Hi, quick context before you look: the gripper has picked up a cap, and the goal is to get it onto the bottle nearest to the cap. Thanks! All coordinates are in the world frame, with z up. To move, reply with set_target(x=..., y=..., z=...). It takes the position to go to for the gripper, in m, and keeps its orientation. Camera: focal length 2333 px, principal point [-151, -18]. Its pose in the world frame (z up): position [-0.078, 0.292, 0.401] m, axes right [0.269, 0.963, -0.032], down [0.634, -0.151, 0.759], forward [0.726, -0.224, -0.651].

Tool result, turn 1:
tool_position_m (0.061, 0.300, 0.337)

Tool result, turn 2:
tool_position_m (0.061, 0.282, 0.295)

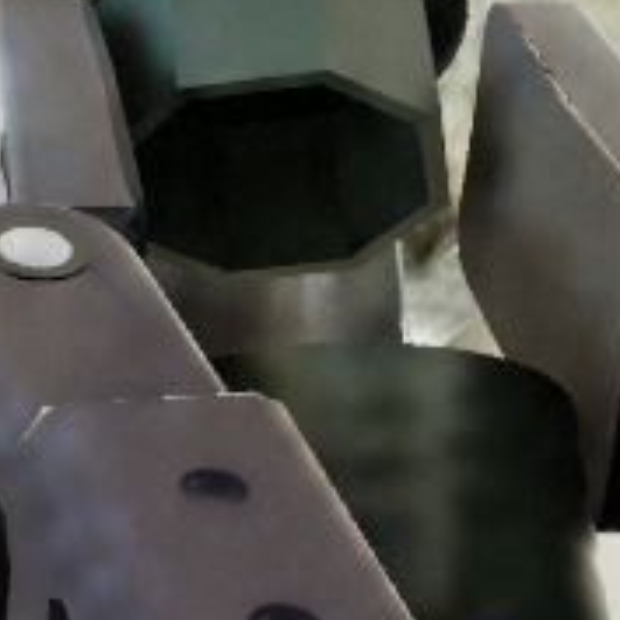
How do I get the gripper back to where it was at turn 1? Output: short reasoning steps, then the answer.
Now at (0.061, 0.282, 0.295)
Move by (0.000, 0.018, 0.042)
x: 0.061 + 0.000 = 0.061
y: 0.282 + 0.018 = 0.300
z: 0.295 + 0.042 = 0.337
So: set_target(x=0.061, y=0.300, z=0.337)
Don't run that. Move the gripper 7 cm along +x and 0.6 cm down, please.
set_target(x=0.131, y=0.282, z=0.289)
